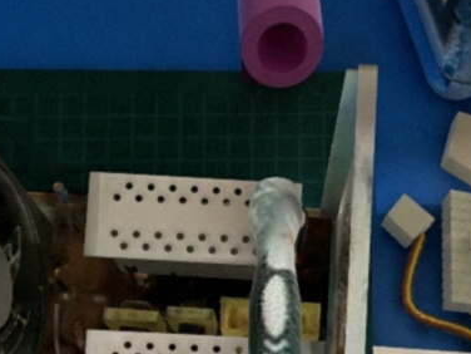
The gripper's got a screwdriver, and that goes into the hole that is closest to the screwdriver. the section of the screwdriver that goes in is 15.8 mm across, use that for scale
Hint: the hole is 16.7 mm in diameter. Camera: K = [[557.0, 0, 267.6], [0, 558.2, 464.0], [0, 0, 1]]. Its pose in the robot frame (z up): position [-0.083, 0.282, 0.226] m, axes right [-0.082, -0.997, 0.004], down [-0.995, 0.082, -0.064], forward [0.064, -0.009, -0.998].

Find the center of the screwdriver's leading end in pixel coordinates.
(275, 193)
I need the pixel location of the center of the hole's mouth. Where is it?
(282, 49)
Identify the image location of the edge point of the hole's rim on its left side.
(256, 52)
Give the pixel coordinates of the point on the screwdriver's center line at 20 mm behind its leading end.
(275, 253)
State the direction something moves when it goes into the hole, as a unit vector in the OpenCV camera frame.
[-0.05, -0.96, 0.28]
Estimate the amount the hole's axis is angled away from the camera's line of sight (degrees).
37.3
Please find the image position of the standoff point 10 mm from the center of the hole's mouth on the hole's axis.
(283, 72)
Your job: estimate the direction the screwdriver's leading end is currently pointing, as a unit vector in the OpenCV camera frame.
[0.01, -0.98, 0.22]
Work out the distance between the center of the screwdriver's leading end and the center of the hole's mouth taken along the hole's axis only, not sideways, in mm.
57.3
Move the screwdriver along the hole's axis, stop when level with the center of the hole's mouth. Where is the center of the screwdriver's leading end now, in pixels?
(265, 49)
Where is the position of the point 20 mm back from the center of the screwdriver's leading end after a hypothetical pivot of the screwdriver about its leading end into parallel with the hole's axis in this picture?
(279, 250)
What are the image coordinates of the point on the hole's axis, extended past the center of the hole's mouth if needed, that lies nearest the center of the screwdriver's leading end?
(293, 193)
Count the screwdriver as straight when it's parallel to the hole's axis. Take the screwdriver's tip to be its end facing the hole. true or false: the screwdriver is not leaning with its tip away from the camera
true
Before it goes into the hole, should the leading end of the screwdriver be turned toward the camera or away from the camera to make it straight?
away
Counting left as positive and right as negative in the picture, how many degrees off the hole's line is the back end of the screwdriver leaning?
3.9°
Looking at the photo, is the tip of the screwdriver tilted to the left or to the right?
To the right.
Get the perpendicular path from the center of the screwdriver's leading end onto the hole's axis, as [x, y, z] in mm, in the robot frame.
[-0.2, -5.3, -0.2]
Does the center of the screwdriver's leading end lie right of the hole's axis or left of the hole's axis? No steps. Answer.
left
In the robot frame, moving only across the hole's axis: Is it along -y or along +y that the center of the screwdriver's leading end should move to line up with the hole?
-y
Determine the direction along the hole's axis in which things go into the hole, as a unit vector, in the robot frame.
[0.98, -0.03, -0.22]
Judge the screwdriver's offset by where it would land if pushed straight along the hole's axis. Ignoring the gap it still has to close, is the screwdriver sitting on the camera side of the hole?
Yes
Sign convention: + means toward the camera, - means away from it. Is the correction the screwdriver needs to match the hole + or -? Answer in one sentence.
The correction is -.
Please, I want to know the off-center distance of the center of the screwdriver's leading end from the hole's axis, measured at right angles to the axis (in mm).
5.3
